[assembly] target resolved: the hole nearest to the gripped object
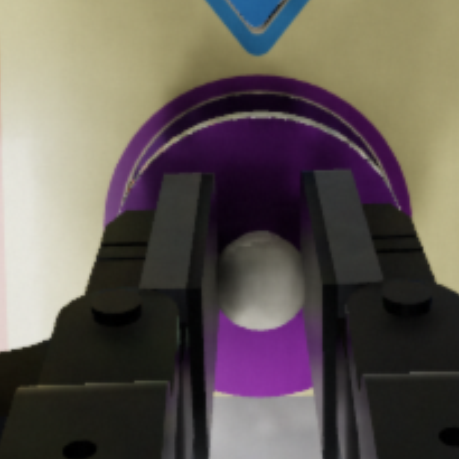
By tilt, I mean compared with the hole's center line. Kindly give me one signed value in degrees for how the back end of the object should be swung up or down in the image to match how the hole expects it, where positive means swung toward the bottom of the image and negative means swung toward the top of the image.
-5.3°
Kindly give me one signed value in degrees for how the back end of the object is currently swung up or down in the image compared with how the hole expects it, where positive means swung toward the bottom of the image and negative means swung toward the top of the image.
+5.3°
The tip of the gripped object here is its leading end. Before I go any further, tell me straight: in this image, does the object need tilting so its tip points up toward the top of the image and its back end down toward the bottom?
No
